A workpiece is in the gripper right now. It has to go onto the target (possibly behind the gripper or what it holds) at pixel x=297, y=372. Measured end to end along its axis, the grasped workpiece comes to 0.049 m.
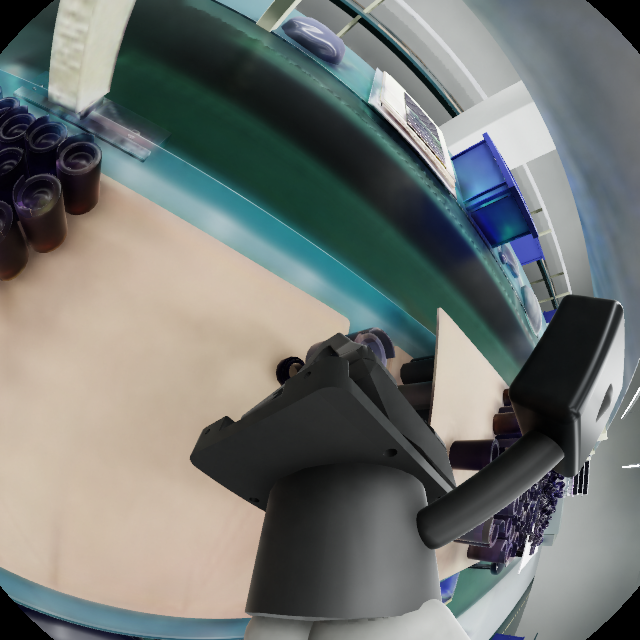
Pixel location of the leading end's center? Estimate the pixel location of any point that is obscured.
[322, 364]
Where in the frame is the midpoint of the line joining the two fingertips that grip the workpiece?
[346, 355]
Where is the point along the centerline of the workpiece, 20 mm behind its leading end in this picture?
[343, 360]
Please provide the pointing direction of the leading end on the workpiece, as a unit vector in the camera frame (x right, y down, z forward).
[-0.64, 0.23, 0.74]
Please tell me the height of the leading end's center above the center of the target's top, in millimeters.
26.7
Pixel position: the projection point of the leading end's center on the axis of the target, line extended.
[319, 368]
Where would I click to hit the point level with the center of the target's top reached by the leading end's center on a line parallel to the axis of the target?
[300, 368]
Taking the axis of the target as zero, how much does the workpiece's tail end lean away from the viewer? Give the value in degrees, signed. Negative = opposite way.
1
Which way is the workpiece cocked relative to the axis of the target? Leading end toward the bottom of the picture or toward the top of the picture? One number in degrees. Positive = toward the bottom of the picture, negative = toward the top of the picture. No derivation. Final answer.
-1
